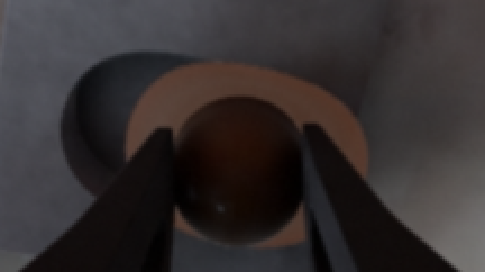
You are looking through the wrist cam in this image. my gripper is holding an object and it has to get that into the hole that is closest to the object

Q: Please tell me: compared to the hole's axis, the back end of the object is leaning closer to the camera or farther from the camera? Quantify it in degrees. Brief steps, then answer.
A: Leading end at (247, 151)
10 mm back along its center line: (248, 179)
If it were straight, that would be at (248, 182)
The difference has a component of 3.7 px closer to the camera
At about 4.75 px/mm, that's 3.7 / 4.75 = 0.8 mm
Its back end leans asin(0.8 / 10) = 5° that way, so its leading end points farther from the camera
Final answer: Closer, 5 degrees

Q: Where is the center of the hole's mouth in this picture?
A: (181, 139)

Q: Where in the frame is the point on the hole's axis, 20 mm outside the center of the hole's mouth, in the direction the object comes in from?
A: (169, 202)

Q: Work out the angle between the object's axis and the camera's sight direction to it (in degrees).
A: 28 degrees

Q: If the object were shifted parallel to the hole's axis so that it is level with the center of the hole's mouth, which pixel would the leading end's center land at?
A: (247, 140)

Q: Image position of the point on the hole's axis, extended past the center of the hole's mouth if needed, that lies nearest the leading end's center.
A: (179, 150)

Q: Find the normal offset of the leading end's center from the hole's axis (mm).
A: 14.0 mm
